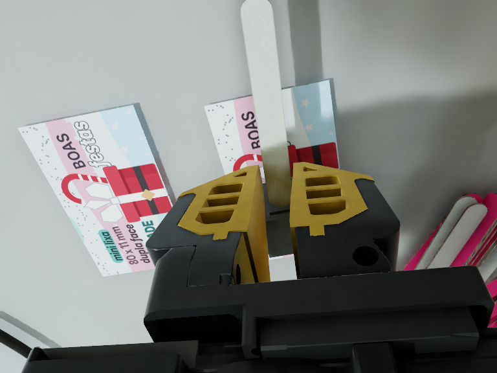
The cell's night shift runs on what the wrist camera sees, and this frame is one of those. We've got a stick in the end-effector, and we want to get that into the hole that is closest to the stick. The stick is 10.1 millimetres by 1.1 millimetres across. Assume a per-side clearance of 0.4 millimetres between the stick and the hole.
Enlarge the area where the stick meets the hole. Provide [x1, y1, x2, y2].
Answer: [220, 120, 330, 230]
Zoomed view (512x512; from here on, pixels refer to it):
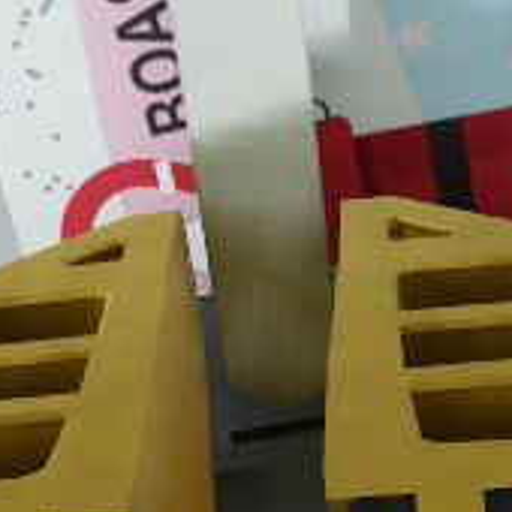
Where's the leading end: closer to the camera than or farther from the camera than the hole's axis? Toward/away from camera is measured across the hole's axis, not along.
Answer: Farther
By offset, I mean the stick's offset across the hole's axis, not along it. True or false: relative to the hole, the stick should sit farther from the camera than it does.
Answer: False
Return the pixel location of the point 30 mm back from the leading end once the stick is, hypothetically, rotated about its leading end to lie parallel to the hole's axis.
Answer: (220, 109)
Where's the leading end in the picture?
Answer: (286, 400)
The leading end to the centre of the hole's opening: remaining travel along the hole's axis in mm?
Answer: 1.3 mm
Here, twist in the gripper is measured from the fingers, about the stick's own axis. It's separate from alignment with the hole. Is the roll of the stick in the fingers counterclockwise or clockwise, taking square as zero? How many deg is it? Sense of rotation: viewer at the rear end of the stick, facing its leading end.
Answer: Counterclockwise, 3°
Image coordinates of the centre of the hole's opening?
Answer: (291, 427)
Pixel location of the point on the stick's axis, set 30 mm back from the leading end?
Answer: (248, 102)
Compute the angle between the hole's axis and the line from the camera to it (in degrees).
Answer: 51°
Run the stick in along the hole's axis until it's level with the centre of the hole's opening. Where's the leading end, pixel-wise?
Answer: (289, 411)
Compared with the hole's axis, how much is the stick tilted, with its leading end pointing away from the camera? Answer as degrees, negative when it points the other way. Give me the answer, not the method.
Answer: -1
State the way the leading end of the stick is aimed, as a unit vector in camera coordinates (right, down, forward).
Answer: [0.14, 0.81, 0.57]
